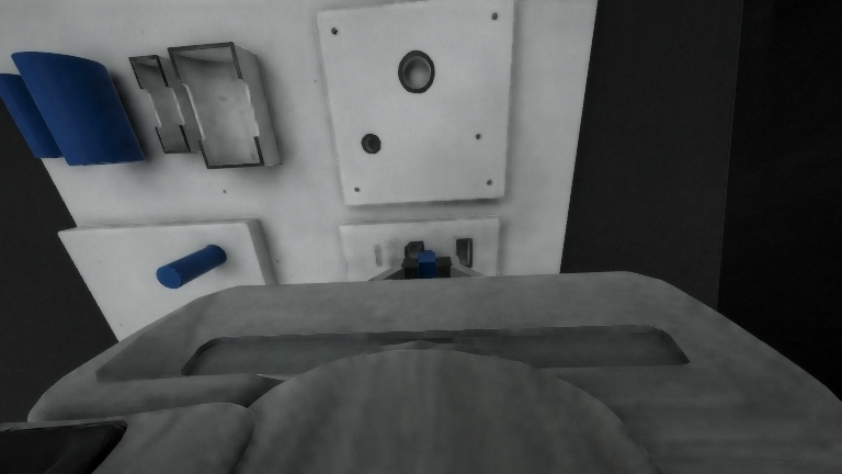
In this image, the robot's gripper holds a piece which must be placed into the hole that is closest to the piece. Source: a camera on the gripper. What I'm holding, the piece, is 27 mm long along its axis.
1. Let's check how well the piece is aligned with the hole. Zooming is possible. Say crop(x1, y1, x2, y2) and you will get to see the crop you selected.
crop(370, 190, 480, 300)
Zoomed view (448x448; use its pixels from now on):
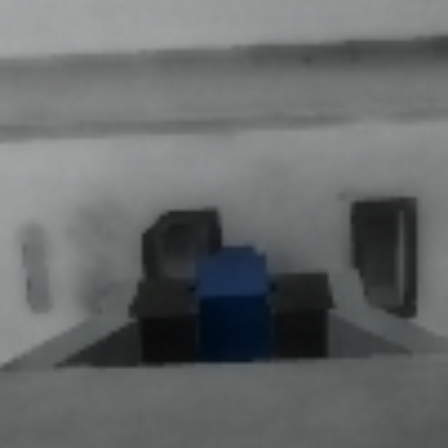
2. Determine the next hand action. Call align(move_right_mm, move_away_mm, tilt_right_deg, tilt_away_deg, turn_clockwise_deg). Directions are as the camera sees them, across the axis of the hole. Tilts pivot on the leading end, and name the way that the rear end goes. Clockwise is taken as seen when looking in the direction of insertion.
align(-9.9, -1.3, -1, 2, 0)
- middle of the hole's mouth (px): x=184, y=269
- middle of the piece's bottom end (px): x=236, y=288
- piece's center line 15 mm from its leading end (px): x=236, y=324
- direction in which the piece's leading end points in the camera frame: [0.03, -0.31, 0.95]
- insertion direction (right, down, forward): [0.04, -0.33, 0.94]
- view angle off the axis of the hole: 24 deg
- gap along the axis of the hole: 3.5 mm
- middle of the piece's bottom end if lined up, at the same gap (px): x=182, y=277
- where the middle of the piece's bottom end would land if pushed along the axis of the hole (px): x=236, y=280
